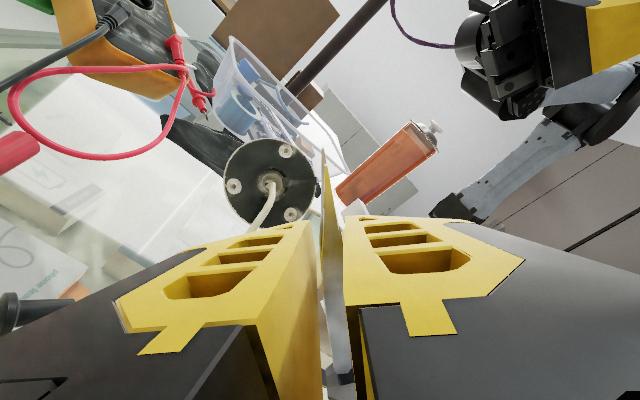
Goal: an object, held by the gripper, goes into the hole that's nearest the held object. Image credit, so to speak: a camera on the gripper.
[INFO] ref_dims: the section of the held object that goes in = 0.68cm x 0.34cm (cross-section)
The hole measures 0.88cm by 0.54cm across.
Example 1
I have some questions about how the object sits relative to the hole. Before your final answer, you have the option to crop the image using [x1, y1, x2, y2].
[280, 290, 390, 400]
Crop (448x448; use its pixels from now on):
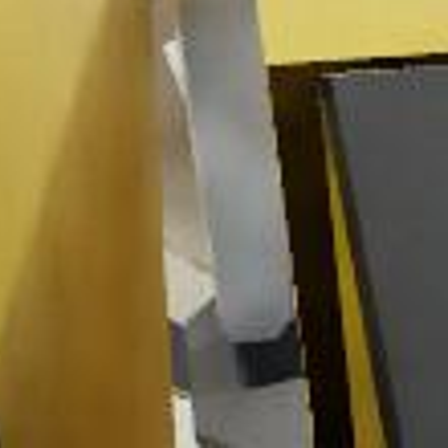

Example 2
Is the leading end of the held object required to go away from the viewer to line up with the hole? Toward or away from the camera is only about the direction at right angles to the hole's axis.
no

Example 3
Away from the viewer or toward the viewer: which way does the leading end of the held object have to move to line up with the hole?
toward

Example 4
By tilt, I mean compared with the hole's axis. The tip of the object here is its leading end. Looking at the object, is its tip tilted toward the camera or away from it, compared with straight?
away

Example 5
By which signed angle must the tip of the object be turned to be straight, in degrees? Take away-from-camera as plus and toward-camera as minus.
-8°

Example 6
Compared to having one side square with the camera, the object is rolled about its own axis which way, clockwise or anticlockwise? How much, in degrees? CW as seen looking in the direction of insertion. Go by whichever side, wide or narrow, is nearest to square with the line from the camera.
anticlockwise, 2°

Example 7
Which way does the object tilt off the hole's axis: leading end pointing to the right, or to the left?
left

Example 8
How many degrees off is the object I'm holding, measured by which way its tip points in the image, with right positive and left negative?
-9°

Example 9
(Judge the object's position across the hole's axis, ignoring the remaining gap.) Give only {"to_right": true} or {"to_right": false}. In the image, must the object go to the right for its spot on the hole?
{"to_right": true}
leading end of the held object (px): (254, 325)
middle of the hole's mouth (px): (282, 351)
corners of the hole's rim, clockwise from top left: (232, 334), (322, 311), (334, 369), (239, 392)
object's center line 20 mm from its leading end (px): (241, 188)
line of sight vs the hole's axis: 35°
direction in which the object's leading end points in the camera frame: [0.09, 0.87, 0.48]
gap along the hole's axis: 2 mm
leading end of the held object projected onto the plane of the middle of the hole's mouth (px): (259, 339)
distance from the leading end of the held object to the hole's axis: 3 mm
